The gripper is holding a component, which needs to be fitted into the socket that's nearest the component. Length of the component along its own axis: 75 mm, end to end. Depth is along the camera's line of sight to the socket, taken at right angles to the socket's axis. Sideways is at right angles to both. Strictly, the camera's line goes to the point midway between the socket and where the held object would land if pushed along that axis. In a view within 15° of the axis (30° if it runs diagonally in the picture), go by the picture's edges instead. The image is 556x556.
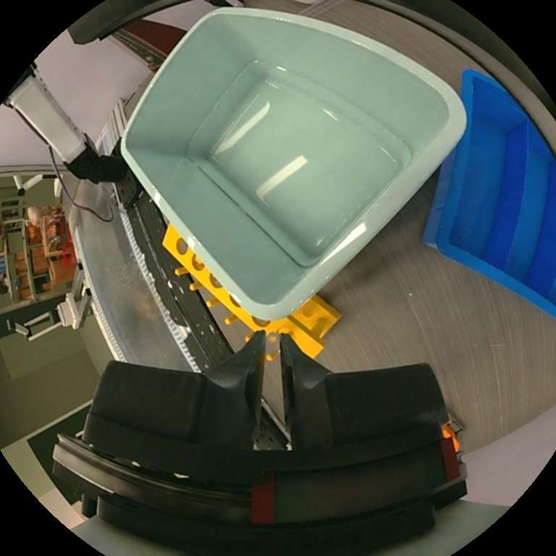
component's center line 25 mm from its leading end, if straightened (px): (261, 349)
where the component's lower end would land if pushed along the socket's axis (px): (276, 334)
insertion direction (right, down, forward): [0.40, -0.20, 0.89]
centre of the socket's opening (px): (285, 337)
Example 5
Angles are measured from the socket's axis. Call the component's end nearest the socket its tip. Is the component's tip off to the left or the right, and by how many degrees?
The left, 3°
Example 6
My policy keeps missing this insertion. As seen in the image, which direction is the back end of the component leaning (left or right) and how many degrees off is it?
Right, 3 degrees
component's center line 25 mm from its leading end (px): (272, 339)
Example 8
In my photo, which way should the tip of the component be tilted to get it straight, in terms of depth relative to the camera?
Toward the camera
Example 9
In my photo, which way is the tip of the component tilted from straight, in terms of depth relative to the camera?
Away from the camera
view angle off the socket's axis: 35 degrees
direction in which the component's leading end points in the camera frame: [-0.02, 0.20, 0.98]
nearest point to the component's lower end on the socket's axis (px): (282, 341)
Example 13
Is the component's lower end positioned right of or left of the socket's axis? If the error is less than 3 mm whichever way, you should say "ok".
left
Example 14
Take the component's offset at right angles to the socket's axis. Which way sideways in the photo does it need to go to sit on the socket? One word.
right
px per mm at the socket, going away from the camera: 0.8
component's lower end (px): (272, 337)
